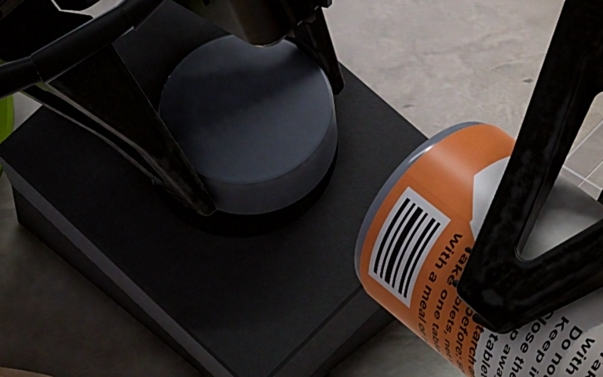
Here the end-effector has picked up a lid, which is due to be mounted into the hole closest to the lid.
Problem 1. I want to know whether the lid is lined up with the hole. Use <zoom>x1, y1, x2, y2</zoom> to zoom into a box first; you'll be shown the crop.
<zoom>70, 0, 410, 340</zoom>
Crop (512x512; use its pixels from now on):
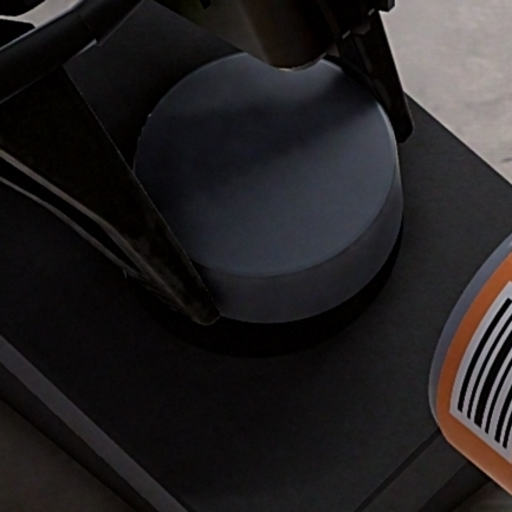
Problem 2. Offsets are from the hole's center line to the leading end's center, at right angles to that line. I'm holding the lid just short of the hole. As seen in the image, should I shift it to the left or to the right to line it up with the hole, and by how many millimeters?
To the left, 3 mm
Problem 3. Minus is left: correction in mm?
-3 mm
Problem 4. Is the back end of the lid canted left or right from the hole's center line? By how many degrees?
2° right
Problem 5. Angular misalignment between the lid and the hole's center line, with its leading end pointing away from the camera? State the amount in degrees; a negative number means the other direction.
-5
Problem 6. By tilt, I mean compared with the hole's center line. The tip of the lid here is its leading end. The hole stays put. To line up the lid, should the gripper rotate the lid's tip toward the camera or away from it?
Rotate the tip 5° away from the camera.
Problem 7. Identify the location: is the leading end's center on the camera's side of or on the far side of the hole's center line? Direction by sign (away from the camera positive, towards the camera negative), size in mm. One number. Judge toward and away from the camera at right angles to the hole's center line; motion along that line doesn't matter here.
-1
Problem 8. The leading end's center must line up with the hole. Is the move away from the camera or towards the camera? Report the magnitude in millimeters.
1 mm away
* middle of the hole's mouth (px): (259, 222)
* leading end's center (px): (273, 207)
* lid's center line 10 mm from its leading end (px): (268, 181)
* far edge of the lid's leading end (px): (244, 98)
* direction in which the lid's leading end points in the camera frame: [0.07, 0.46, 0.89]
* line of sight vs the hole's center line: 24°
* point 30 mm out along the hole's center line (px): (242, 157)
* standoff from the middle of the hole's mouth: 8 mm
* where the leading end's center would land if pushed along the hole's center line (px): (277, 224)
